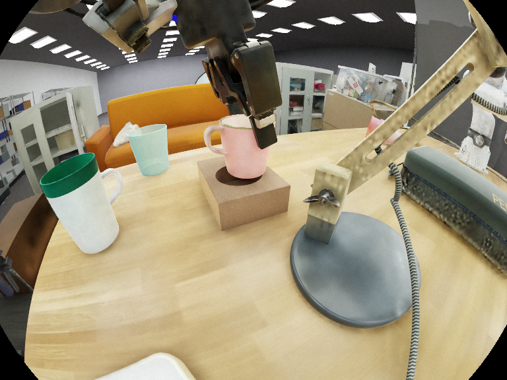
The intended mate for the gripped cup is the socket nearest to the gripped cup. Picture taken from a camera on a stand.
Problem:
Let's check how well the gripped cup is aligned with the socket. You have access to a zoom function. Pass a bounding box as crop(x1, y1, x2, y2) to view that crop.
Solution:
crop(200, 90, 310, 200)
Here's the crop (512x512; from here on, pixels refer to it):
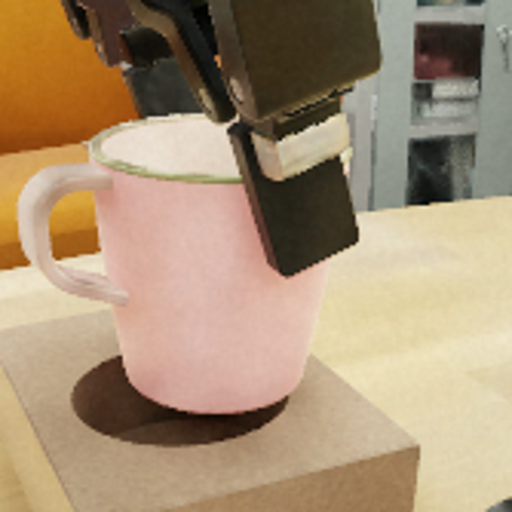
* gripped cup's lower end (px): (214, 371)
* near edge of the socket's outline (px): (180, 446)

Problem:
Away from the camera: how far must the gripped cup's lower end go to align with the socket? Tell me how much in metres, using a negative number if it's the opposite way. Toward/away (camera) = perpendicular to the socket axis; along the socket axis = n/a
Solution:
-0.0074

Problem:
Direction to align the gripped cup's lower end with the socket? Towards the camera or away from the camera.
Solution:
towards
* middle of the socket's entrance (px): (180, 390)

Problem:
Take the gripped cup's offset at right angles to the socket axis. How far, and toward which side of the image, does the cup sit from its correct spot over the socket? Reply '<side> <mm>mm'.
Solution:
right 9.6mm
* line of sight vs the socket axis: 63°
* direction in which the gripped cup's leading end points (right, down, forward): [-0.04, 0.83, 0.56]
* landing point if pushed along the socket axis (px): (214, 377)

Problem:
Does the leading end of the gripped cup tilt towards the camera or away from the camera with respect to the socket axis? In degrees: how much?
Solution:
2° away

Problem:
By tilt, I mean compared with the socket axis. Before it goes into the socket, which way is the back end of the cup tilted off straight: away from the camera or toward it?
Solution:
The back end is tilted 2° toward the camera.
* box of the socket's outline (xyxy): [70, 344, 290, 446]
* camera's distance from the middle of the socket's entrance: 25.4 cm
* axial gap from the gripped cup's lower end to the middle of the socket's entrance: 0.0017 m
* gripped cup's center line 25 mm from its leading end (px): (216, 290)
